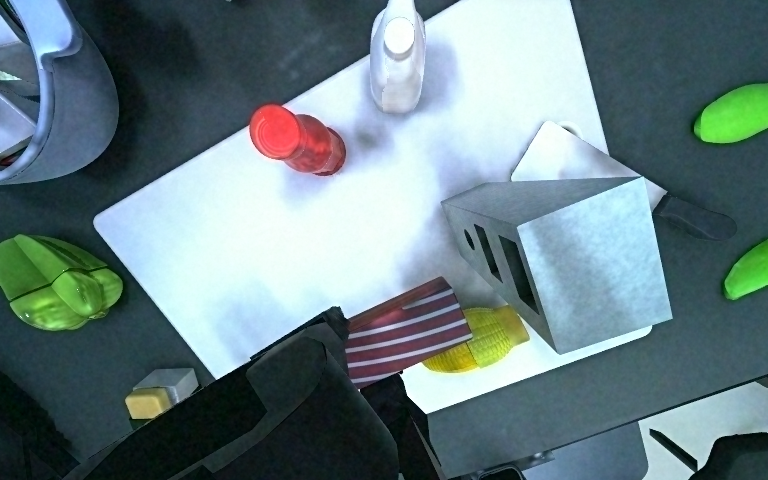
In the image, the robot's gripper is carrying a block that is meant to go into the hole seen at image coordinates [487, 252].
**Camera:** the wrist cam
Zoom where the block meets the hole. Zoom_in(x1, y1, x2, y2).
zoom_in(320, 100, 630, 410)
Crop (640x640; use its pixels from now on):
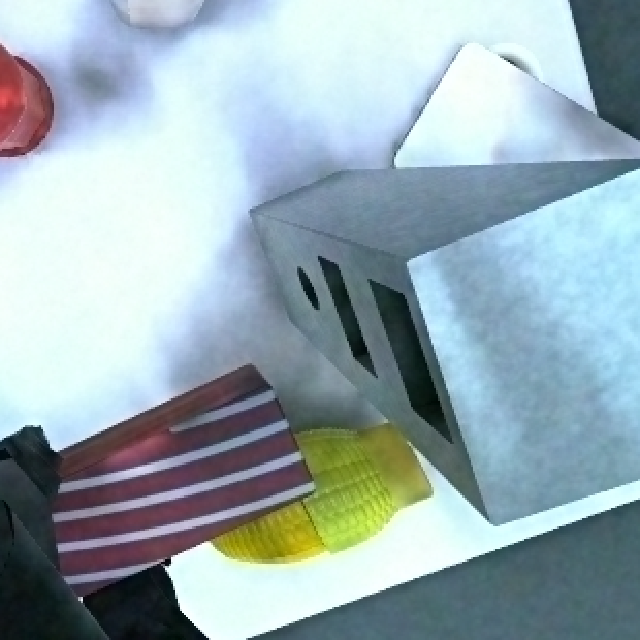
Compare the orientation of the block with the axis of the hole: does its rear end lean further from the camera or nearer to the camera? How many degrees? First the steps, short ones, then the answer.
If it were straight, the block would be seen about 87° from end-on
It's seen about 84° from end-on
Its rear end leans 87 - 84 = 3° nearer to the camera, so its leading end points further from the camera
So: nearer, 3°
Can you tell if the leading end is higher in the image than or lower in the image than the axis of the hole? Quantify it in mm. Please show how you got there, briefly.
Leading end at [285, 424], hole at [346, 315]
Gap along the axis ≈ 21.1 mm
Pushed straight in, it lands at [391, 385]
Its miss has a component of 82.2 px toward the bottom of the picture
Scale that way ≈ 5.2 px/mm
Offset = 82.2 / 5.2 = 15.8 mm
So: lower, 15.8 mm
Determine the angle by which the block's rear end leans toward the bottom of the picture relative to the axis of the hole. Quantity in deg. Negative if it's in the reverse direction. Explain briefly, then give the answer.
Leading end at [285, 424]
30 mm back along its center line: [146, 487]
If it were straight, that would be at [144, 476]
The difference has a component of 10.4 px toward the bottom of the picture
At about 5.32 px/mm, that's 10.4 / 5.32 = 2.0 mm
Its rear end leans asin(2.0 / 30) = 4° that way, so its leading end points toward the top of the picture
So: +4
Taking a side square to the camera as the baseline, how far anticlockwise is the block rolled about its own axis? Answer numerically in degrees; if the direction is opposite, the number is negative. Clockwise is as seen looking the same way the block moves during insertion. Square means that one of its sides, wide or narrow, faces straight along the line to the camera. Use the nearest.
-33
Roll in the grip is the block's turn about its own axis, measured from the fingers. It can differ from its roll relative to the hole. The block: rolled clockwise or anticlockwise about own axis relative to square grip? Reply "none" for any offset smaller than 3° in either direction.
none
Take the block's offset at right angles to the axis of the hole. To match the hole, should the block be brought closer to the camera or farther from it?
Farther
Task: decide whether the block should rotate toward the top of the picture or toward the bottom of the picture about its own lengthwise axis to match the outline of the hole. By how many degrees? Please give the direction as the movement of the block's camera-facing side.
up, 1°
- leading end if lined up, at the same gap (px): [251, 351]
